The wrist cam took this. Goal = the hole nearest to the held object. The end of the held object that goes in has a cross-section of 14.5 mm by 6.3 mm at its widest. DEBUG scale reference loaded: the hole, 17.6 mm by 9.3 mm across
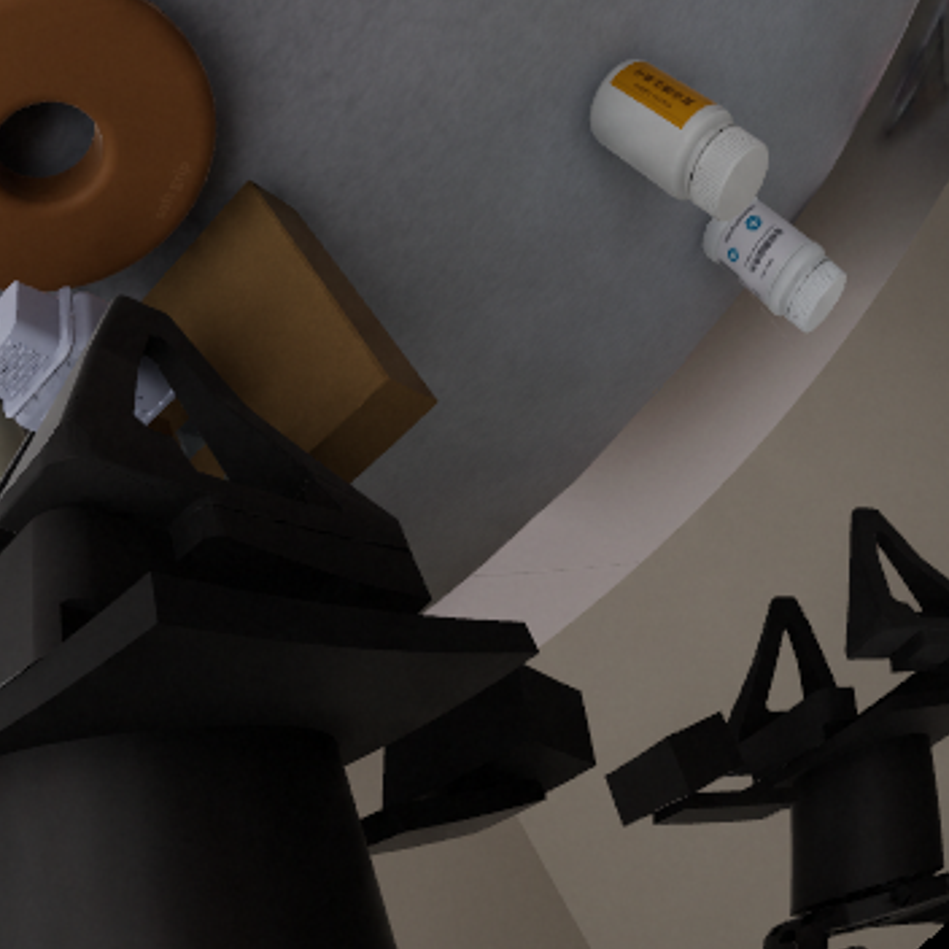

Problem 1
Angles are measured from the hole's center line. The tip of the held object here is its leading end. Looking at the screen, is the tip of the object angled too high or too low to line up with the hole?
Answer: Too low
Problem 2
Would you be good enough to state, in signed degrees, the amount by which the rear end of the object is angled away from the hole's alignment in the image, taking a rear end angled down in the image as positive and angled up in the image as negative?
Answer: -2°
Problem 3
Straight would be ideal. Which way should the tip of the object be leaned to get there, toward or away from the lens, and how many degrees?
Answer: Away from the lens, 6°
